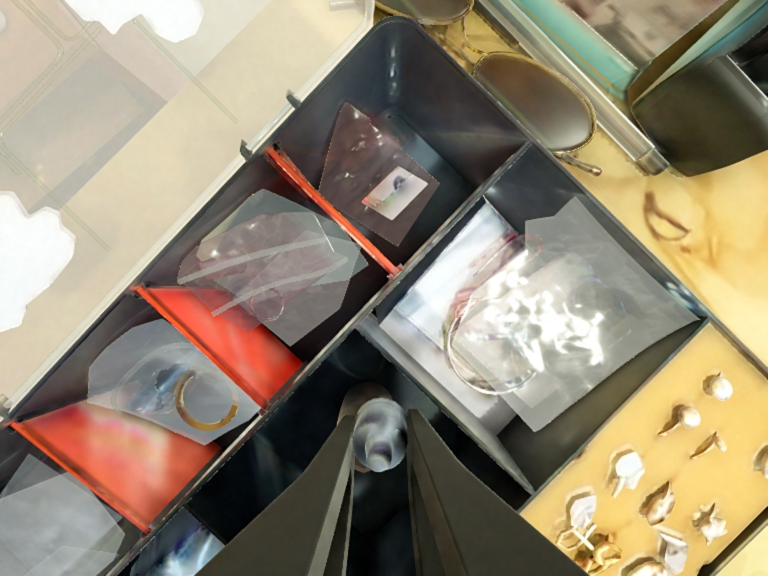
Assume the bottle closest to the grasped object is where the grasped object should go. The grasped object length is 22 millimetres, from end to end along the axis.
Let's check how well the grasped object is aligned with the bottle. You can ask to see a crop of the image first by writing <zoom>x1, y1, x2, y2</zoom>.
<zoom>280, 320, 470, 510</zoom>
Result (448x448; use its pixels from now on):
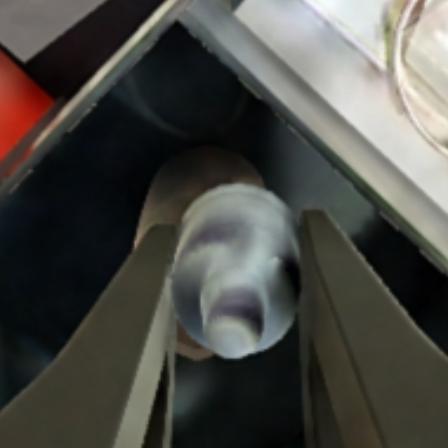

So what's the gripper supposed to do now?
Shift the grasped object 0.0050 m left and 0.0099 m away from the camera. Then slide it straight on.

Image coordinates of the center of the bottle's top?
[197, 313]

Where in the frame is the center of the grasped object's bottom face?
[240, 245]

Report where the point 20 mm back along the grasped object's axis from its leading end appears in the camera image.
[235, 325]

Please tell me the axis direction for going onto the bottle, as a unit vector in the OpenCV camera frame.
[0.00, -0.04, 1.00]

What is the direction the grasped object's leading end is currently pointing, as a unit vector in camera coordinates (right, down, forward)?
[0.02, -0.04, 1.00]

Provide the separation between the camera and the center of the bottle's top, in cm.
12.1 cm

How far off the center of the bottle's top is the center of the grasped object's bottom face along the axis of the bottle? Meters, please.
0.0009 m

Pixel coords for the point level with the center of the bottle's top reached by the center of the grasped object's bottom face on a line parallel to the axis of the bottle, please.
[240, 242]
